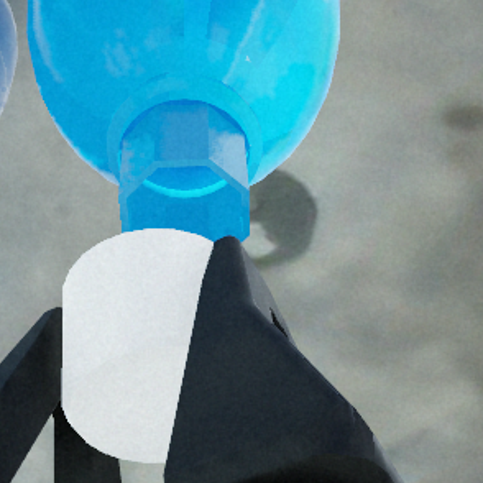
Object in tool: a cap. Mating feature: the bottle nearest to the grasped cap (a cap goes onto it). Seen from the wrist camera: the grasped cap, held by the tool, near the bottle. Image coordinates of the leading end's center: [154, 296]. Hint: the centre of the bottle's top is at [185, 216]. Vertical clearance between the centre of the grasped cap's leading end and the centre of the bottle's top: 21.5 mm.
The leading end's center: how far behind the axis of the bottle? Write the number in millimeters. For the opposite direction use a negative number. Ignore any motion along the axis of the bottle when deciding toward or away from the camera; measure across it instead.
2.2
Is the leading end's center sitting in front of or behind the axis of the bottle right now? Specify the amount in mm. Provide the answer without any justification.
behind, 2.2 mm
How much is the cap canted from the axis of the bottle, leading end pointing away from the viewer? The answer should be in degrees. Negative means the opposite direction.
-8
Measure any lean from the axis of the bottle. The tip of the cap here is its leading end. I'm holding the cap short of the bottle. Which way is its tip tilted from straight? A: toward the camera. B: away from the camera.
A
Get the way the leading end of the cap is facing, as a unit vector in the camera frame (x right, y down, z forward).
[-0.09, -0.72, 0.69]
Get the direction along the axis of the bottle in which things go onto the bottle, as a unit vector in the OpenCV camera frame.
[-0.02, -0.62, 0.78]
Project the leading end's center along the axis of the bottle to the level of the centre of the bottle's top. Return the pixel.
[156, 225]
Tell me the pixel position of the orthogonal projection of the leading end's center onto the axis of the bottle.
[185, 286]
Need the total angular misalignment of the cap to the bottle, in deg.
9°
